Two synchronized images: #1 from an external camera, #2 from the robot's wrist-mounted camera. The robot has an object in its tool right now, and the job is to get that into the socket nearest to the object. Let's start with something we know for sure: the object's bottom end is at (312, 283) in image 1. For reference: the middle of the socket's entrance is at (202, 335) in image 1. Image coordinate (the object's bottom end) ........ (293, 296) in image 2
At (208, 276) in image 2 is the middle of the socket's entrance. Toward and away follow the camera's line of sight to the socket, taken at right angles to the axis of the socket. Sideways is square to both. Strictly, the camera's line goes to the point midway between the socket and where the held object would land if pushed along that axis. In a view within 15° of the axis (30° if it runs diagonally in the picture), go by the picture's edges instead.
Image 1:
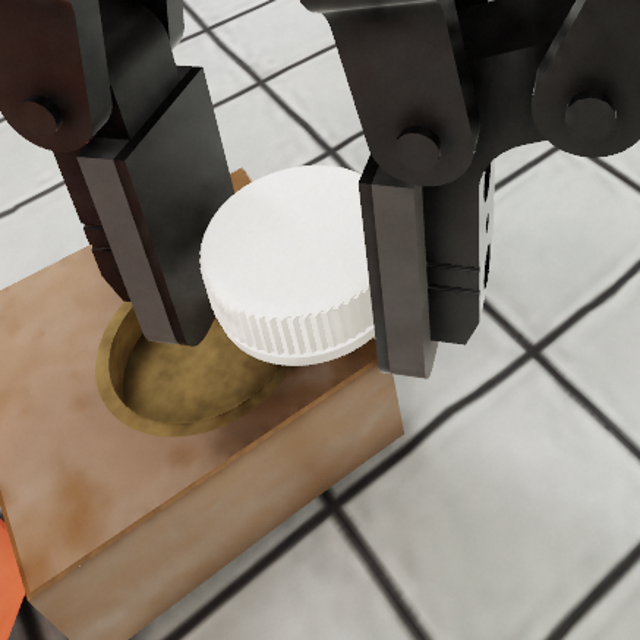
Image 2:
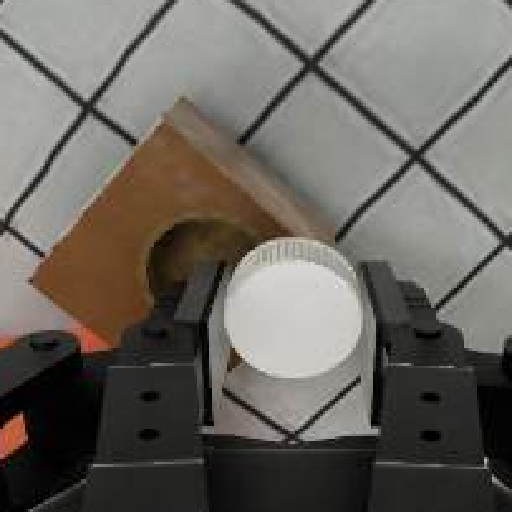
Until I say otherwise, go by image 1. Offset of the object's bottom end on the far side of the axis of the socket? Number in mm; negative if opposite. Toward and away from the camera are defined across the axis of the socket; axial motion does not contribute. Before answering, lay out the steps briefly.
Image 1: leading end at (312, 283), socket at (202, 335)
Image 2: leading end at (293, 296), socket at (208, 276)
Let g be the gap along the axis, d the offset away from image 1's camera, and s the offset to the right in image 1
s ≈ 18.6 mm
In image 1 it looks -0.5 mm out along the axis: 0.62 g + 0.78 d - 0.08 s = -0.5
In image 2 it looks -0.3 mm out along the axis: 0.47 g - 0.54 d - 0.69 s = -0.3
Solving: g = 14.7 mm, d = -10.4 mm
=> -10.4
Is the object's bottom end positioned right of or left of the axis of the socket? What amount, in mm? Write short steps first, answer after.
Leading end at (312, 283), socket at (202, 335)
Gap along the axis ≈ 14.8 mm
Pushed straight in, it lands at (326, 337)
Its miss has a component of 116.3 px right
Scale that way ≈ 6.27 px/mm
Offset = 116.3 / 6.27 = 18.5 mm
=> 18.5 mm right
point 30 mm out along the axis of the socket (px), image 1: (150, 217)
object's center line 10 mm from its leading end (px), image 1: (301, 239)
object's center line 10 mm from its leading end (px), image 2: (293, 318)
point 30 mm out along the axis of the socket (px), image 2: (191, 342)
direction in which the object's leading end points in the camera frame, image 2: [0.00, -0.36, 0.93]
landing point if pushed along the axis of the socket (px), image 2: (294, 267)
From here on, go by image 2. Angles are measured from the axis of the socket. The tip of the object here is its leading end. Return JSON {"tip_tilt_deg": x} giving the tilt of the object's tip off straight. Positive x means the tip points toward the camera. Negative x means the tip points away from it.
{"tip_tilt_deg": -2}
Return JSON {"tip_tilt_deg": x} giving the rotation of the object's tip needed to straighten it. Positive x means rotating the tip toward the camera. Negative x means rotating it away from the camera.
{"tip_tilt_deg": 2}
